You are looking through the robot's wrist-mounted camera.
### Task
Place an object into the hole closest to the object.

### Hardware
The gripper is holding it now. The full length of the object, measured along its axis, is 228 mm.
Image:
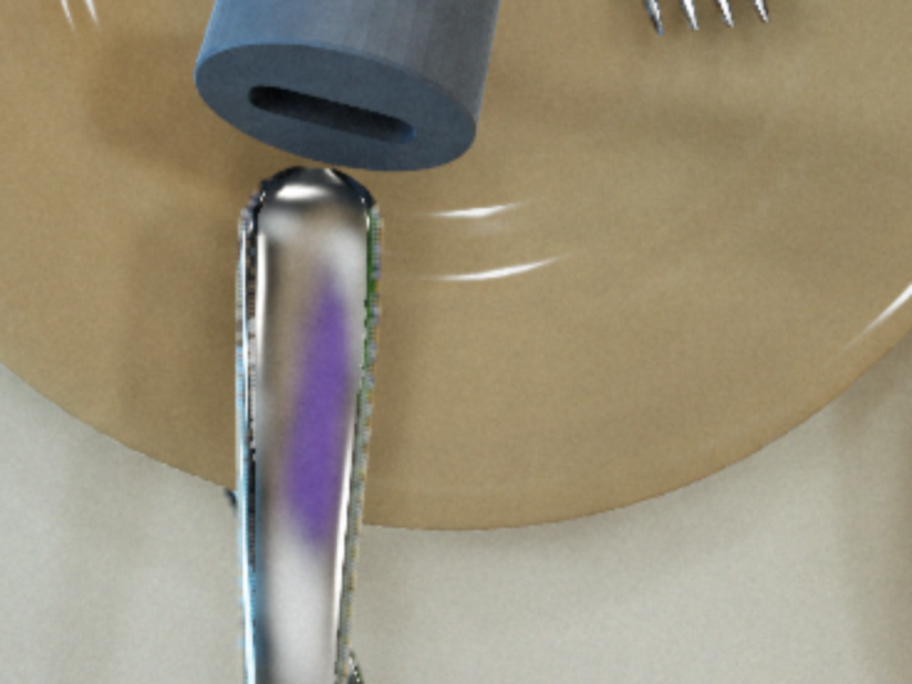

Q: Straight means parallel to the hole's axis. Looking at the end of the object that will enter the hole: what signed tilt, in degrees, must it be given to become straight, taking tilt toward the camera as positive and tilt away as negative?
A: -3°

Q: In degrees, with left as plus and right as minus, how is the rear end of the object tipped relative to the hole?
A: -11°

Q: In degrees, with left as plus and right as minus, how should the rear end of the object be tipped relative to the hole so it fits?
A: +11°

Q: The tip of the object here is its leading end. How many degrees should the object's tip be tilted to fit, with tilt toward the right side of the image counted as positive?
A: 11°

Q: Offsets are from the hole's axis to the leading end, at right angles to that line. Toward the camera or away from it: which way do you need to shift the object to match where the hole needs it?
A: Toward

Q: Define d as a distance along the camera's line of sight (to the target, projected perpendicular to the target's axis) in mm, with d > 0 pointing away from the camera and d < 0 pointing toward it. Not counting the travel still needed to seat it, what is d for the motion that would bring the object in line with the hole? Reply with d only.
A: -6.0

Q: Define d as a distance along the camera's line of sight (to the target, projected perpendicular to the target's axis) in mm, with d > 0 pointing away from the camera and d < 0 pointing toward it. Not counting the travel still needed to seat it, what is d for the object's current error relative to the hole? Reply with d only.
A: 6.0
